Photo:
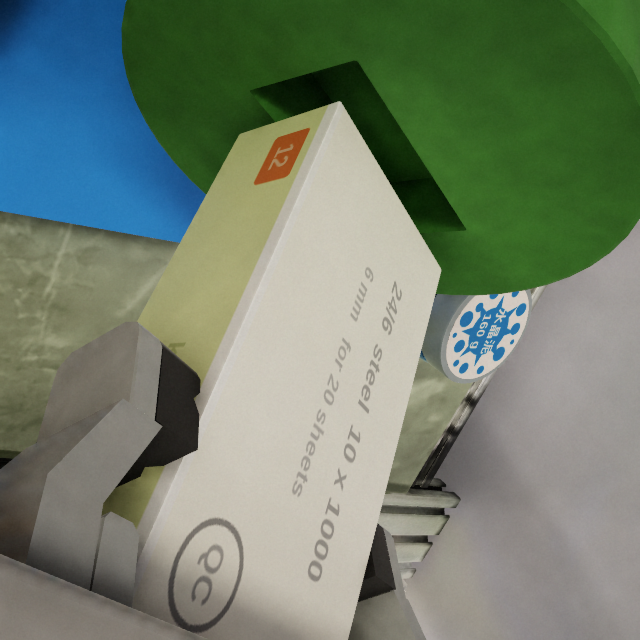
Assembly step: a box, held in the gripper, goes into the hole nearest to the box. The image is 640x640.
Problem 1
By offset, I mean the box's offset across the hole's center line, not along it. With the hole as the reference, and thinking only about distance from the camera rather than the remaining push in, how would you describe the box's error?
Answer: Further from the camera than the target
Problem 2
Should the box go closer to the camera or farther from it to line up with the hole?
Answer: Closer
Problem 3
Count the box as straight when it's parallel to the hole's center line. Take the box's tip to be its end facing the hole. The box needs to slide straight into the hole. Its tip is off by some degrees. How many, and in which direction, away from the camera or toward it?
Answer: 10 degrees, away from the camera.
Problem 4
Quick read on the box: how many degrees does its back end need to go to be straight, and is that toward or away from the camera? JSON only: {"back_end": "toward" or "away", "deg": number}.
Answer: {"back_end": "away", "deg": 10}
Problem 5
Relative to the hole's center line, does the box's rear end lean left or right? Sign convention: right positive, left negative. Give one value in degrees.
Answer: 1
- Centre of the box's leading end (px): (346, 205)
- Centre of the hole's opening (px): (365, 165)
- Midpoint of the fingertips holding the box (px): (257, 453)
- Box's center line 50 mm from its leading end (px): (285, 366)
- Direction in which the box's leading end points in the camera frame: [0.29, -0.81, 0.51]
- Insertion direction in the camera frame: [0.33, -0.87, 0.35]
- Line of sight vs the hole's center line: 55°
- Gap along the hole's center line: 8 mm
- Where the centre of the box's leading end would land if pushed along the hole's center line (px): (356, 181)
